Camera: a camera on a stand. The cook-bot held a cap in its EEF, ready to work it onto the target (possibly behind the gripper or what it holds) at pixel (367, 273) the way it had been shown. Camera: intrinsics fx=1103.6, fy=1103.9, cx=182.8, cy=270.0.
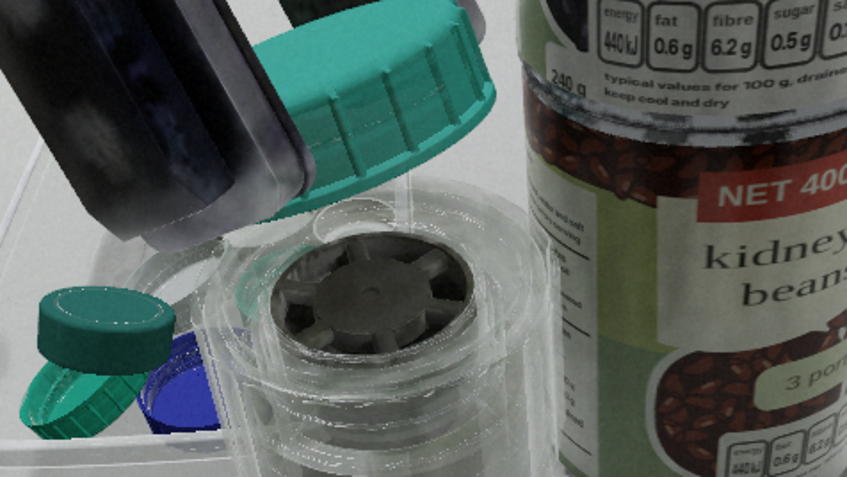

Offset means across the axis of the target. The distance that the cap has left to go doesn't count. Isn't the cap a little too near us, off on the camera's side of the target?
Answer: No

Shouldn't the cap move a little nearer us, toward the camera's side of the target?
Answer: Yes

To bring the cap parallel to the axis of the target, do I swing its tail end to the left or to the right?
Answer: right

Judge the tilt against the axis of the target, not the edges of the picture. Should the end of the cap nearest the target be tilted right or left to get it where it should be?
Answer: left

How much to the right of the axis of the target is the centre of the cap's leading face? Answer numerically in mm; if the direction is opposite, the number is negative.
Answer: -2.4

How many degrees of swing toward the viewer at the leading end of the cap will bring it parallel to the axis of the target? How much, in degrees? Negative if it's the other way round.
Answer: -14

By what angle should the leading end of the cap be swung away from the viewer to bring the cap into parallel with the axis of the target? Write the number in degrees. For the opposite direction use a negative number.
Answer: +14
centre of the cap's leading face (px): (327, 148)
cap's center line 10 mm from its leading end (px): (297, 70)
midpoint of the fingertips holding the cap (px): (331, 143)
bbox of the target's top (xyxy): [188, 172, 559, 402]
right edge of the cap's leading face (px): (494, 86)
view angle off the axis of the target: 53 deg
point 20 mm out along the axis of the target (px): (346, 140)
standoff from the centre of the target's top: 19.0 mm
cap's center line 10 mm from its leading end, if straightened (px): (314, 73)
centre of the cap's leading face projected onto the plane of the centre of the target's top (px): (348, 272)
